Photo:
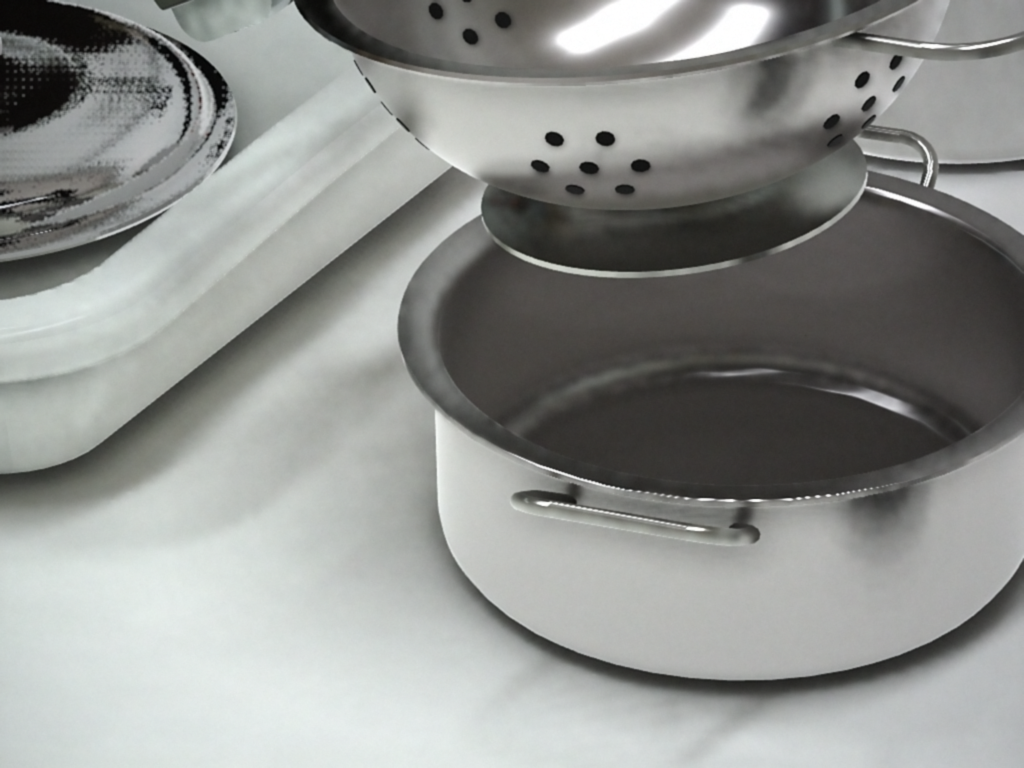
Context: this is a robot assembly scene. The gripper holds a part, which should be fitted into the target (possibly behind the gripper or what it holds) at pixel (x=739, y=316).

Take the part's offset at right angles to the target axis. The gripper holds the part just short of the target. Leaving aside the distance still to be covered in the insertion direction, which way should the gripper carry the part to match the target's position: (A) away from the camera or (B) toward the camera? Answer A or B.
B

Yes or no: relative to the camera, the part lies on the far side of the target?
Yes

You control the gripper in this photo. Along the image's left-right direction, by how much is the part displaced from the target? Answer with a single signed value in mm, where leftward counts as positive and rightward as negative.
+10 mm

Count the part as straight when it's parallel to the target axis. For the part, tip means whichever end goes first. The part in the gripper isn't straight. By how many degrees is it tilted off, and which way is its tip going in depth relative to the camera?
3°, tip toward the camera

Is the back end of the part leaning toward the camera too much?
No

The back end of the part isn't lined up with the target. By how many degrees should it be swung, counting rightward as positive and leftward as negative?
+6°

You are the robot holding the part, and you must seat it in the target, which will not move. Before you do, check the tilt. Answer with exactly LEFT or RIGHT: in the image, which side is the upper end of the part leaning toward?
LEFT
